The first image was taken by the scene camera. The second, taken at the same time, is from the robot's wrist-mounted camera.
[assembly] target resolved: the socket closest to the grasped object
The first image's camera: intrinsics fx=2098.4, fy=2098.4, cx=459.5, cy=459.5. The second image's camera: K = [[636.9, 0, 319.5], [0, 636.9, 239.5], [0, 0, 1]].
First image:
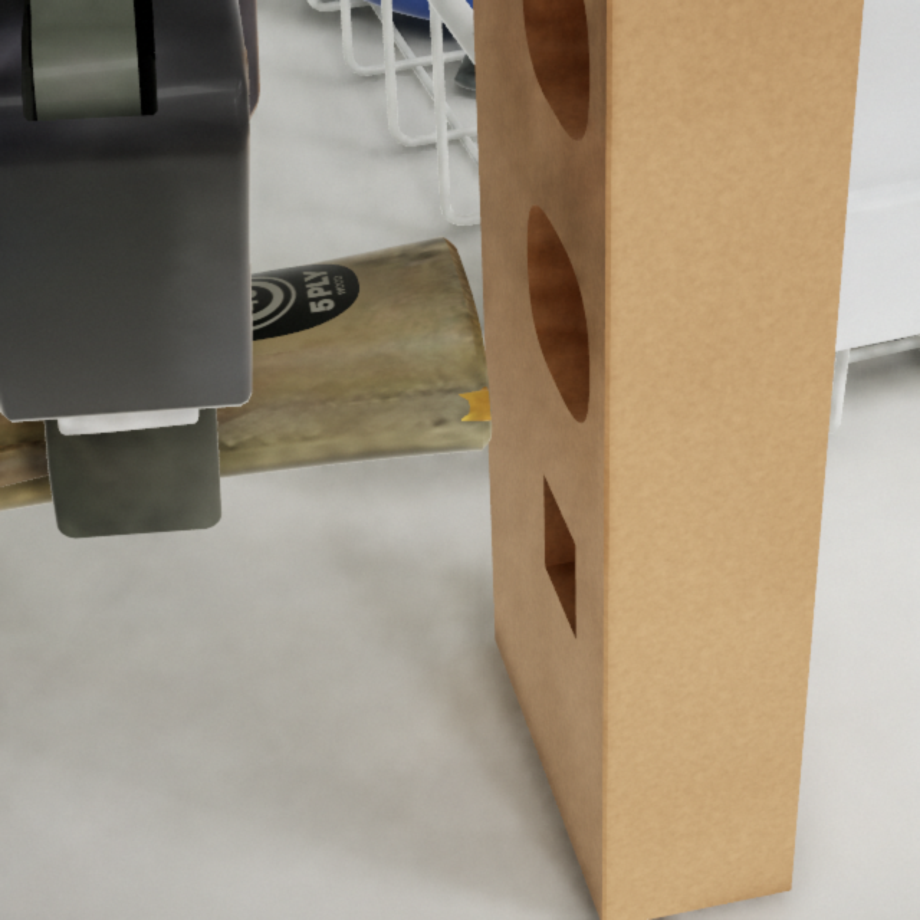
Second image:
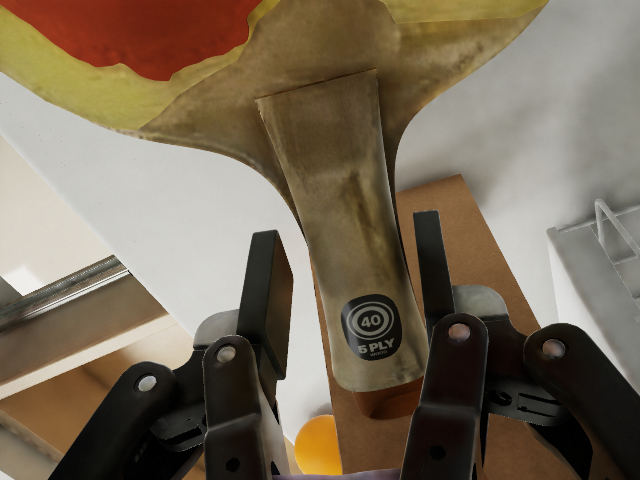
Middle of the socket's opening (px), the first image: (557, 312)
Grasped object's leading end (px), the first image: (474, 340)
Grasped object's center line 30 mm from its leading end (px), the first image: (267, 369)
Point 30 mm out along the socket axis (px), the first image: (356, 343)
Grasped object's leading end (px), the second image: (382, 360)
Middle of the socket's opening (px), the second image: (401, 381)
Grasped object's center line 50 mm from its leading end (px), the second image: (358, 244)
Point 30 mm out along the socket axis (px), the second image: (383, 325)
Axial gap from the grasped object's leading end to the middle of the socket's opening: 13.4 mm
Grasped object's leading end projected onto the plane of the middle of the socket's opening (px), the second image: (390, 384)
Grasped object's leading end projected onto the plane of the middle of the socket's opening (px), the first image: (564, 326)
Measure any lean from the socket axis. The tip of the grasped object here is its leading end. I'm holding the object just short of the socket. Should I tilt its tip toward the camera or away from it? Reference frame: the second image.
Away from the camera.
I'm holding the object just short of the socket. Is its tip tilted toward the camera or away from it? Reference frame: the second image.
Toward the camera.
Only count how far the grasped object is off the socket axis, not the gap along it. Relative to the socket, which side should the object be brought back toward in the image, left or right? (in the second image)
Right
